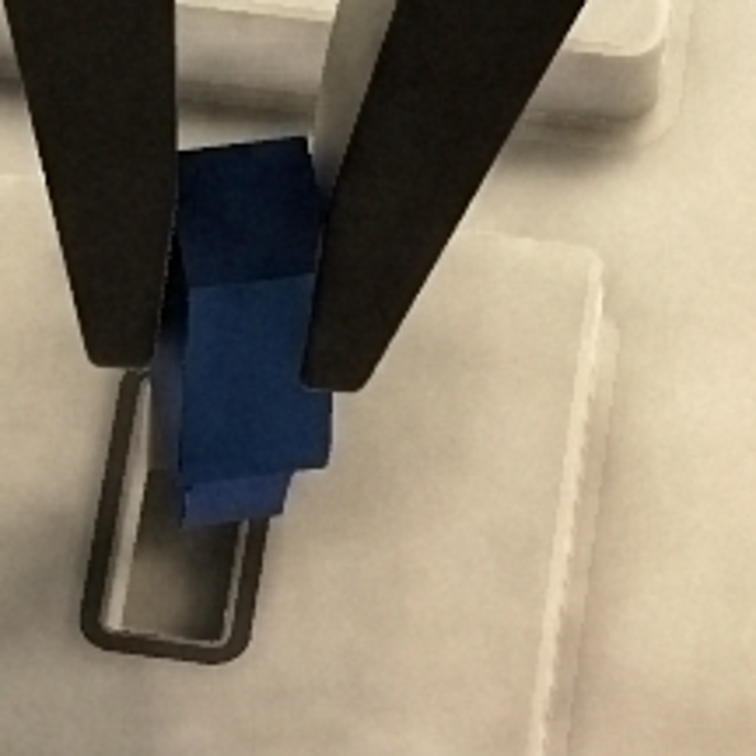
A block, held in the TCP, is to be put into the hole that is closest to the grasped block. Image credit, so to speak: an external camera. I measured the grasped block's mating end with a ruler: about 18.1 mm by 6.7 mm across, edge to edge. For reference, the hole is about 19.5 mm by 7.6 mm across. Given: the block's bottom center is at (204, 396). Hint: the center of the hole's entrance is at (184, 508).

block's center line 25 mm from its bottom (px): (246, 216)
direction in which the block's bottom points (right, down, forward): [-0.04, 0.43, 0.90]
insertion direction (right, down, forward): [0.04, 0.55, 0.84]
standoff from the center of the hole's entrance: 9.9 mm
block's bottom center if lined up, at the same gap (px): (187, 425)
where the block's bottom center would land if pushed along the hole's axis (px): (202, 480)

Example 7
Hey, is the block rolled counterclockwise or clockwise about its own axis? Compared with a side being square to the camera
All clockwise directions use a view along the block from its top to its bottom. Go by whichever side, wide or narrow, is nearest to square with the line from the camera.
counterclockwise

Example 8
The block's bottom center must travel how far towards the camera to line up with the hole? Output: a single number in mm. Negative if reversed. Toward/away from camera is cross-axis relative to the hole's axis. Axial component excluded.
2.3

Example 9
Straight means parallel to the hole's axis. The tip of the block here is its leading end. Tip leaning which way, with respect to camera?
Away from the camera.

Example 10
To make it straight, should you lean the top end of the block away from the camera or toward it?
away

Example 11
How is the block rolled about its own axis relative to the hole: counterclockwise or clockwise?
counterclockwise

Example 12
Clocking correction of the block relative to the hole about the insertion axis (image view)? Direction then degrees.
CW 19 deg
